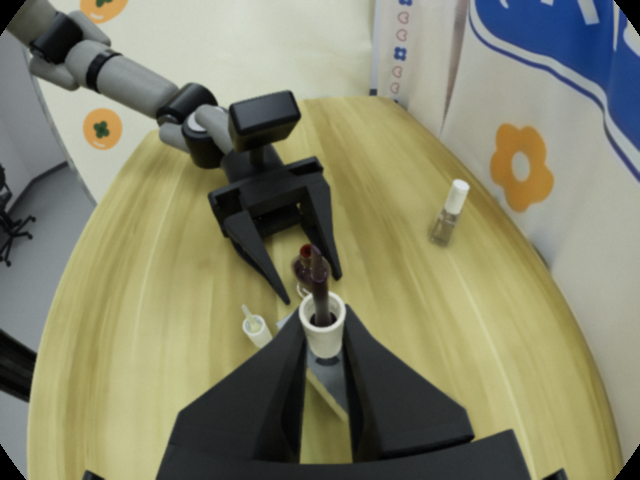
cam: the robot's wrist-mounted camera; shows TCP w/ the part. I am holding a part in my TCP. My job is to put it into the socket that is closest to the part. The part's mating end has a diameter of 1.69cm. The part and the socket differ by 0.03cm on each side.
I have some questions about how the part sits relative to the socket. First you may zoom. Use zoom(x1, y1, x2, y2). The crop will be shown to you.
zoom(240, 260, 370, 390)
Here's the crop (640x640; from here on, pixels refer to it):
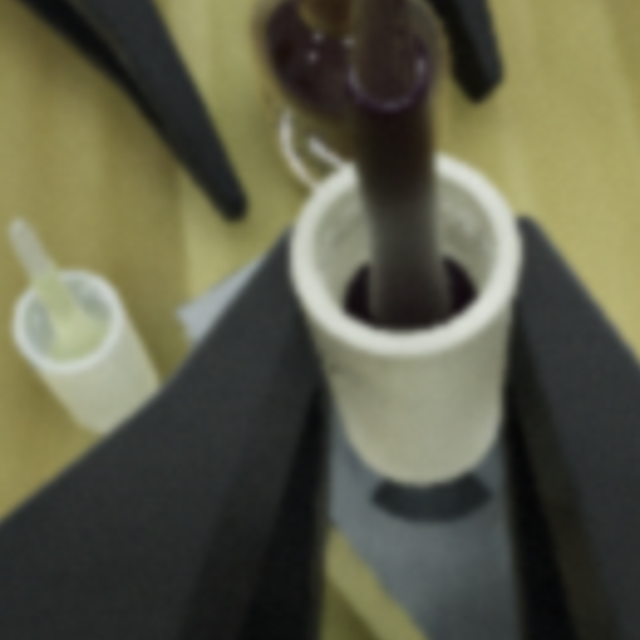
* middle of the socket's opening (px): (430, 445)
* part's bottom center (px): (422, 411)
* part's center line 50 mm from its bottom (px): (398, 191)
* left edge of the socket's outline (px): (346, 447)
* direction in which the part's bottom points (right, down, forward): [0.05, 0.64, 0.76]
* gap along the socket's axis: 6 mm
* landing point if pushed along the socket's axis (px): (422, 429)
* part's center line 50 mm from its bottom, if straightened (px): (412, 173)
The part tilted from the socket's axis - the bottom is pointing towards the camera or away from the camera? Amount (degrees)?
away, 1°
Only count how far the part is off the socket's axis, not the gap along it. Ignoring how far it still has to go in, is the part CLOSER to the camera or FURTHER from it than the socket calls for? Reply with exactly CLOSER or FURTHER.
FURTHER
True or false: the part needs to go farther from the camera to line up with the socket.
False
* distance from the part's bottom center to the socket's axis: 2 mm
